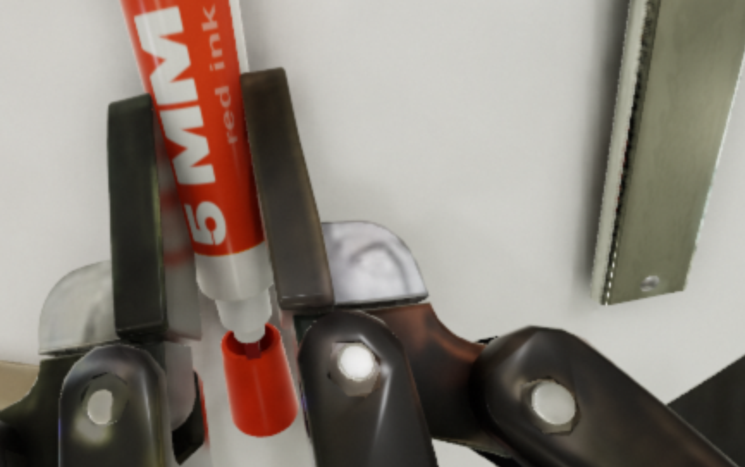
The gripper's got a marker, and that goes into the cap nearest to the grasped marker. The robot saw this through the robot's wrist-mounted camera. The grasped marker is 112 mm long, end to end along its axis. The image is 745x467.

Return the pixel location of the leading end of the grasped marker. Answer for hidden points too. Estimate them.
(253, 354)

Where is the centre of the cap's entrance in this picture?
(250, 338)

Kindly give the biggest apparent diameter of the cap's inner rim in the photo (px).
49 px

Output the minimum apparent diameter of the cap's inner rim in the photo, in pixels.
31 px

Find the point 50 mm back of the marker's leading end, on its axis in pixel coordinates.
(207, 137)

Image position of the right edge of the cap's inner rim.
(274, 333)

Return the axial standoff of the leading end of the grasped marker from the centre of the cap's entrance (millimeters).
0.4 mm

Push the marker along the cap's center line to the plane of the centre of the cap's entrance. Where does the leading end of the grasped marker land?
(254, 355)

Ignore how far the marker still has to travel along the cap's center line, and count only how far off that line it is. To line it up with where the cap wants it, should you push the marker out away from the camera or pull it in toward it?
Push out

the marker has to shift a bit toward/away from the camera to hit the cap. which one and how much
away, 6.4 mm

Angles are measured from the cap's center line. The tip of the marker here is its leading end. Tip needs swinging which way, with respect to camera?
Toward the camera.
